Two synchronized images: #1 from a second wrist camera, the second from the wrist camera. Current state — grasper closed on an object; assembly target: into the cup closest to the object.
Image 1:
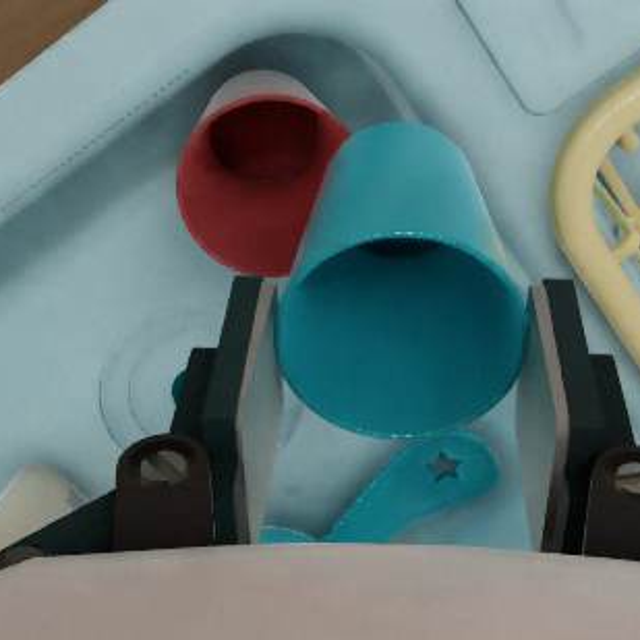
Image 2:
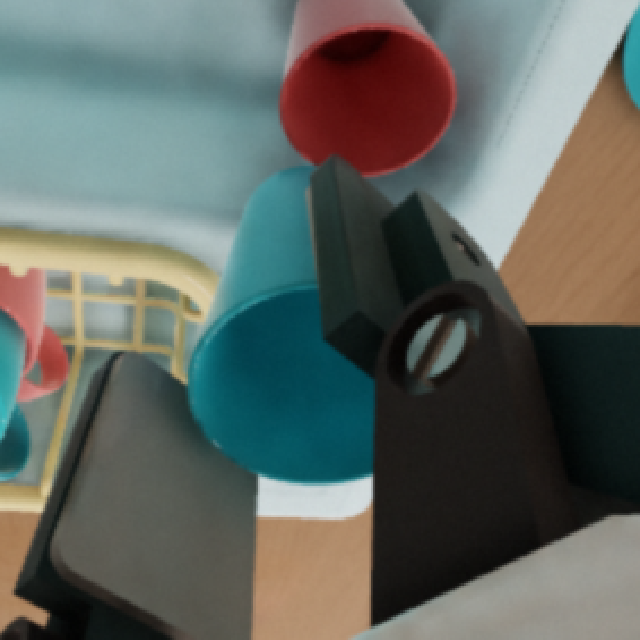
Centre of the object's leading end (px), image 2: (308, 225)
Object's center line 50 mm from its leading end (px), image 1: (401, 331)
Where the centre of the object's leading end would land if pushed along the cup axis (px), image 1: (385, 166)
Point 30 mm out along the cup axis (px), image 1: (280, 237)
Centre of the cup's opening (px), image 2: (367, 107)
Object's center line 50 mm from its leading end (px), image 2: (318, 378)
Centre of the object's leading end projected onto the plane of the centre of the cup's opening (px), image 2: (305, 178)

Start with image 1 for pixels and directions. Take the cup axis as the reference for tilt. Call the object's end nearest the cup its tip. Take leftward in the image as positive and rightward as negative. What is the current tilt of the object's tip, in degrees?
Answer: -10°

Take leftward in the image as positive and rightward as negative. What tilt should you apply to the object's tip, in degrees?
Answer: 10°
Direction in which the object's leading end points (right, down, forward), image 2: [0.00, -0.43, 0.90]
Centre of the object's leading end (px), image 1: (398, 191)

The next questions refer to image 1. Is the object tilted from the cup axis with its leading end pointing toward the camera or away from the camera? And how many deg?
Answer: Toward, 7°

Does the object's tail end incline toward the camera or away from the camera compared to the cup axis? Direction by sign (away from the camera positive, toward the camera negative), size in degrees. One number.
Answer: +7
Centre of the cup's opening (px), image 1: (273, 189)

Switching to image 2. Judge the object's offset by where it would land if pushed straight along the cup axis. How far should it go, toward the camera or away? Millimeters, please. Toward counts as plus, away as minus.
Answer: +18.2 mm

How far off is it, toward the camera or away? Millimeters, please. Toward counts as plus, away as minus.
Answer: -18.2 mm
